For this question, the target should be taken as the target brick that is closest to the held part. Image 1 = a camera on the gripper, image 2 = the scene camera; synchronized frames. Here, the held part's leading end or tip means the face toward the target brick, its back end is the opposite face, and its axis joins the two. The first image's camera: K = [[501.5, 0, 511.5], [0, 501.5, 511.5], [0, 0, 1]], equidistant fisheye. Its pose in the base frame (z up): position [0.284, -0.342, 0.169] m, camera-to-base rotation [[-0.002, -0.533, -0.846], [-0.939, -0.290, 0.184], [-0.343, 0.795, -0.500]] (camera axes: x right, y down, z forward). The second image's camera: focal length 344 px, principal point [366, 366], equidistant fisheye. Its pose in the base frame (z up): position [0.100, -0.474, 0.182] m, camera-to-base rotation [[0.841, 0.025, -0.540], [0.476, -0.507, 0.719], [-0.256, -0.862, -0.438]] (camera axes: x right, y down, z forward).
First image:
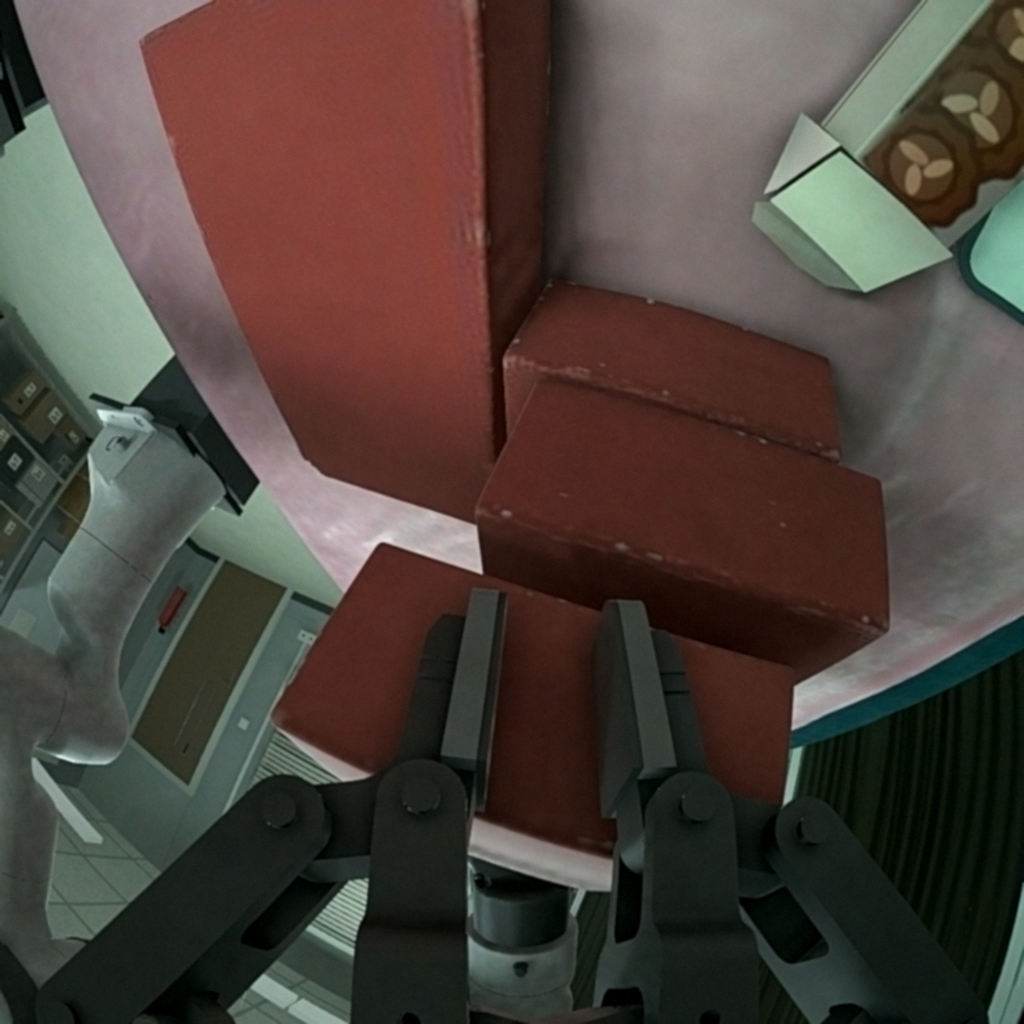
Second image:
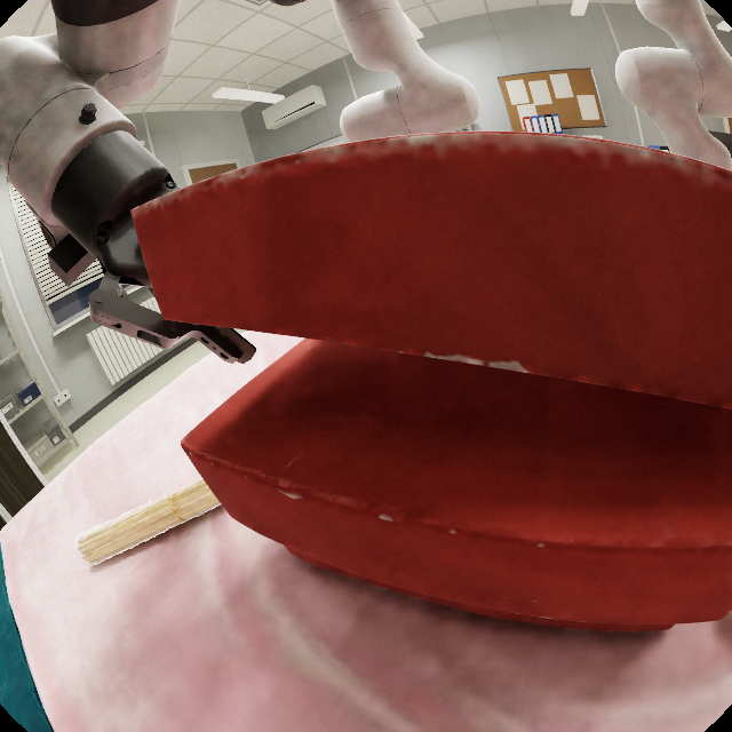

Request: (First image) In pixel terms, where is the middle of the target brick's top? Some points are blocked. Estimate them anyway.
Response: [613, 686]
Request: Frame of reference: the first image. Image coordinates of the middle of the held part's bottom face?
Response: [545, 744]
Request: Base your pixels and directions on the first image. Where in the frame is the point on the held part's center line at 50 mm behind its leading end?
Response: [507, 849]
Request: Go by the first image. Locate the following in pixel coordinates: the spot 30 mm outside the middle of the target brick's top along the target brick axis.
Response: [593, 748]
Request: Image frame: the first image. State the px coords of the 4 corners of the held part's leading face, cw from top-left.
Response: [375, 535], [808, 662], [610, 815], [447, 762]
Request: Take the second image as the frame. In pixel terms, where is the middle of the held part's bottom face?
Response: [454, 286]
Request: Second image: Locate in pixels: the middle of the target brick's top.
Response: [454, 389]
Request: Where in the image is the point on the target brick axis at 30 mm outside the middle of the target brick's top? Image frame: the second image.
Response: [442, 318]
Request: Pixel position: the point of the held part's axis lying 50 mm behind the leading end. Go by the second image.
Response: [449, 157]
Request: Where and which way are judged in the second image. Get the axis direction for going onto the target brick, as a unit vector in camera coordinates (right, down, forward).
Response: [0.26, 0.86, 0.44]
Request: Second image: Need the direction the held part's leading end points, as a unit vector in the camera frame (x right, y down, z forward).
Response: [0.11, 0.84, 0.53]
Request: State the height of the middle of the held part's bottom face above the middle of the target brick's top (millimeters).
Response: 35 mm
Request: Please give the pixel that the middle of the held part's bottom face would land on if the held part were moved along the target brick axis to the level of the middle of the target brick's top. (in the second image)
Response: [467, 362]
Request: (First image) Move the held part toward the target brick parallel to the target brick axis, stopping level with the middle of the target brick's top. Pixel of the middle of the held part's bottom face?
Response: [569, 673]
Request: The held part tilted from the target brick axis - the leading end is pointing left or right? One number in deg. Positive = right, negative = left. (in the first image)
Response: -1
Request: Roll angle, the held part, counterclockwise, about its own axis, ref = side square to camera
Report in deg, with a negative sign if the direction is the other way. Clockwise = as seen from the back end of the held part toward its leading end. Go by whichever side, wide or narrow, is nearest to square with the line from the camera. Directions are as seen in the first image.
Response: 0
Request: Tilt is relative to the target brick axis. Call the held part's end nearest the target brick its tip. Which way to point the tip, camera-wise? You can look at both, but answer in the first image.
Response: Toward the camera.
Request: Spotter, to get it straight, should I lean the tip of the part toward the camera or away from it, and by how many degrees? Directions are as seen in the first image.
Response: Toward the camera, 10°
